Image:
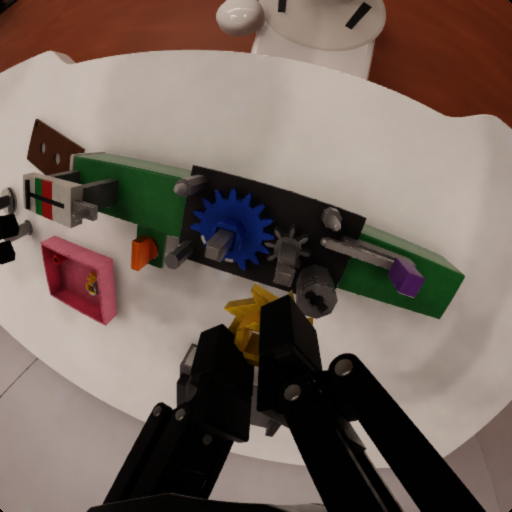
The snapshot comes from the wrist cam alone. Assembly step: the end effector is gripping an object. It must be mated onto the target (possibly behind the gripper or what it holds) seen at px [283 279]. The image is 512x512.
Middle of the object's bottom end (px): (268, 324)
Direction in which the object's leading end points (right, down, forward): [0.23, -0.25, 0.94]
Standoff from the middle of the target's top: 25.0 mm
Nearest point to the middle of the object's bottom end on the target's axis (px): (279, 314)
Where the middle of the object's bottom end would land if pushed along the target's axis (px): (275, 288)
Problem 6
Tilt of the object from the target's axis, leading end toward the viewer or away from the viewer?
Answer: Away
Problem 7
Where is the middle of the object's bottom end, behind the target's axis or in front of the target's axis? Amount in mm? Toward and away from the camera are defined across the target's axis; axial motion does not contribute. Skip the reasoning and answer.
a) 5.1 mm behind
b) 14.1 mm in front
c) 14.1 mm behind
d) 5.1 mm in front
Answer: a
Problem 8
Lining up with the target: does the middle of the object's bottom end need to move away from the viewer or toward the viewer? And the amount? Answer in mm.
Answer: Toward, 5.1 mm
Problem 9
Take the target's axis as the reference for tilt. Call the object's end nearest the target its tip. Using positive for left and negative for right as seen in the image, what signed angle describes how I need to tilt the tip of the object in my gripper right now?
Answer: 5°
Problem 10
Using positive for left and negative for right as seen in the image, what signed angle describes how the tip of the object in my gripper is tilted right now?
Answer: -5°
